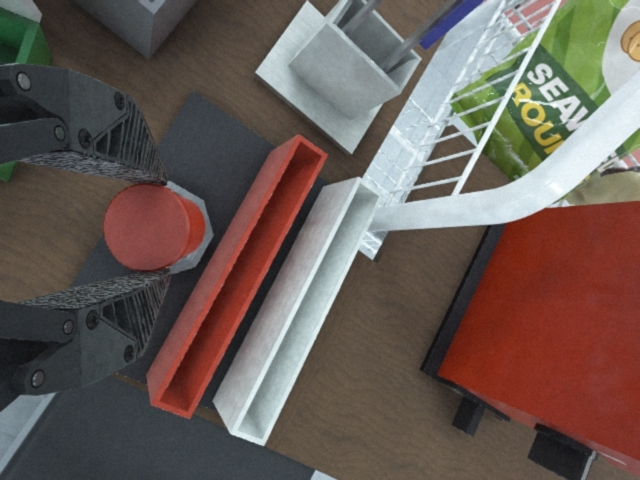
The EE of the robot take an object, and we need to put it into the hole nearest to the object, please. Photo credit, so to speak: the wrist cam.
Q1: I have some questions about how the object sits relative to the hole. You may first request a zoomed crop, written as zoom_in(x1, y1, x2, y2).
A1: zoom_in(90, 140, 250, 300)
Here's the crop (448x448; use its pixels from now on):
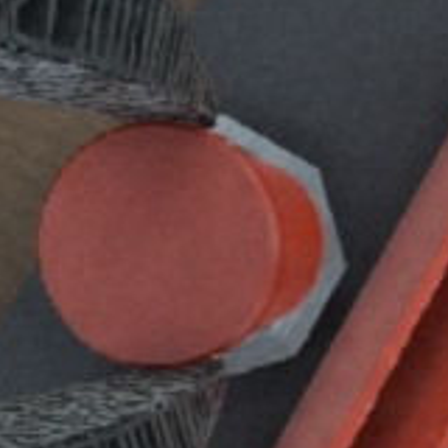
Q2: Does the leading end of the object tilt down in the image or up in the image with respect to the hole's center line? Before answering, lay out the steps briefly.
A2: Leading end at (240, 243)
30 mm back along its center line: (166, 245)
If it were straight, that would be at (260, 237)
The difference has a component of 8.1 px down in the image
At about 6.1 px/mm, that's 8.1 / 6.1 = 1.3 mm
Its back end leans asin(1.3 / 30) = 2° that way, so its leading end points up in the image
Answer: Up
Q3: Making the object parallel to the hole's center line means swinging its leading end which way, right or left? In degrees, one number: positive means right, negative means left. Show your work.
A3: Leading end at (240, 243)
30 mm back along its center line: (166, 245)
If it were straight, that would be at (260, 237)
The difference has a component of 92.0 px left
At about 6.47 px/mm, that's 92.0 / 6.47 = 14.2 mm
Its back end leans asin(14.2 / 30) = 28° that way, so its leading end points right
Answer: -28
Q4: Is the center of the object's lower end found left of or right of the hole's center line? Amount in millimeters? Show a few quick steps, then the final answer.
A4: Leading end at (240, 243), hole at (208, 249)
Gap along the axis ≈ 33.7 mm
Pushed straight in, it lands at (223, 248)
Its miss has a component of 15.1 px right
Scale that way ≈ 4.97 px/mm
Offset = 15.1 / 4.97 = 3.0 mm
Answer: Right, 3.0 mm
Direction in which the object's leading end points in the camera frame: [0.07, -0.04, 1.00]
